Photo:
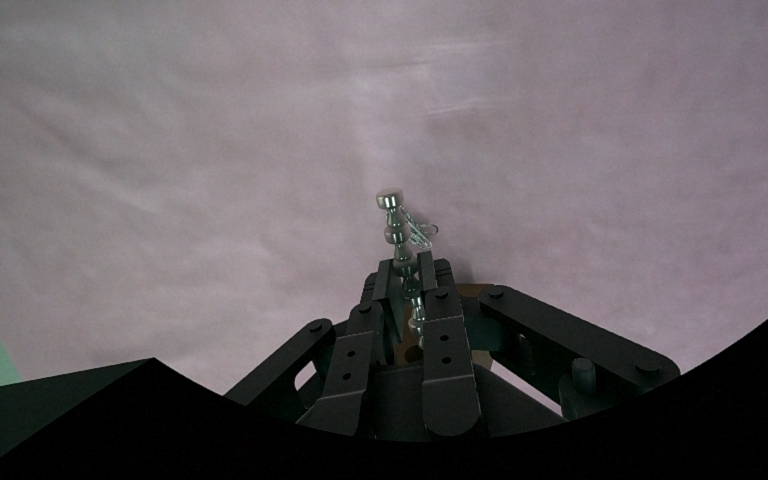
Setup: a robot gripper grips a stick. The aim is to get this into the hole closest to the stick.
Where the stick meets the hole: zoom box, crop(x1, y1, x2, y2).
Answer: crop(370, 270, 490, 390)
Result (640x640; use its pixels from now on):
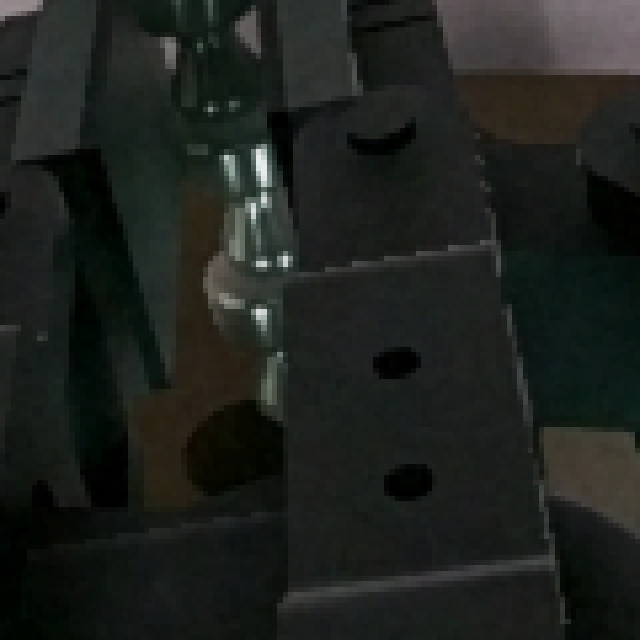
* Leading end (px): (303, 401)
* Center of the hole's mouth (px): (254, 446)
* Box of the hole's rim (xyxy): [182, 396, 327, 500]
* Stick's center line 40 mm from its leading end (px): (205, 37)
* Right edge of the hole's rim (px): (326, 426)
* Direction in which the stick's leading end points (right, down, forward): [0.26, 0.89, 0.37]
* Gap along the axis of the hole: 2.8 mm
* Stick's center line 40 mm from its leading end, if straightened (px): (203, 40)
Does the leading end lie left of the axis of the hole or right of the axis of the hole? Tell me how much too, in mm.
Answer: Right, 5.7 mm
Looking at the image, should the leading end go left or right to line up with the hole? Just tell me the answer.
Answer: Left
